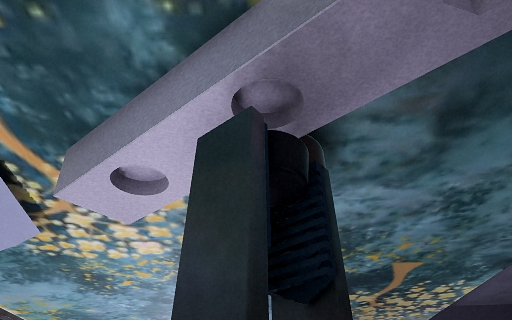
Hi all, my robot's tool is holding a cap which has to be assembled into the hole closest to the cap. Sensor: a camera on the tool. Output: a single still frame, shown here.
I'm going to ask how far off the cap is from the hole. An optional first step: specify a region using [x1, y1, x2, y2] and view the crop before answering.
[210, 30, 390, 210]
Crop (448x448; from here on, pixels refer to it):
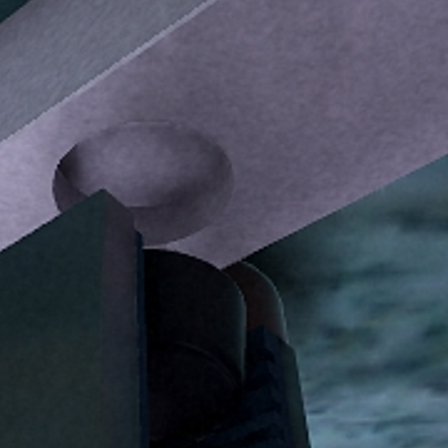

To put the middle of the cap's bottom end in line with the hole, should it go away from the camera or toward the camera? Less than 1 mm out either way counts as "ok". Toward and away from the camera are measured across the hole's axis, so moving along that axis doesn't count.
toward

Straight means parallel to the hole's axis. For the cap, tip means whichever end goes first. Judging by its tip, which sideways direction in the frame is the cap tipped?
Right

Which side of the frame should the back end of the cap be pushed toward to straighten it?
Right

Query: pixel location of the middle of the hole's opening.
(143, 188)

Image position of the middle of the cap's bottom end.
(149, 307)

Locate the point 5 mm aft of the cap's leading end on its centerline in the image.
(147, 338)

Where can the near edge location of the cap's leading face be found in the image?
(145, 246)

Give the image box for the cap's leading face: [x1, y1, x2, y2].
[54, 246, 245, 360]

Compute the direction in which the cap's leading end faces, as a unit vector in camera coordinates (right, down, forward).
[0.06, -0.82, 0.58]

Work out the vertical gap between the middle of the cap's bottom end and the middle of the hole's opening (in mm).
20.1 mm

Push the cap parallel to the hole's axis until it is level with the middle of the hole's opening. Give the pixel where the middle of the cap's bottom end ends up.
(142, 198)

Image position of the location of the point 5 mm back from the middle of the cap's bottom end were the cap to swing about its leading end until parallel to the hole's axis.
(150, 338)
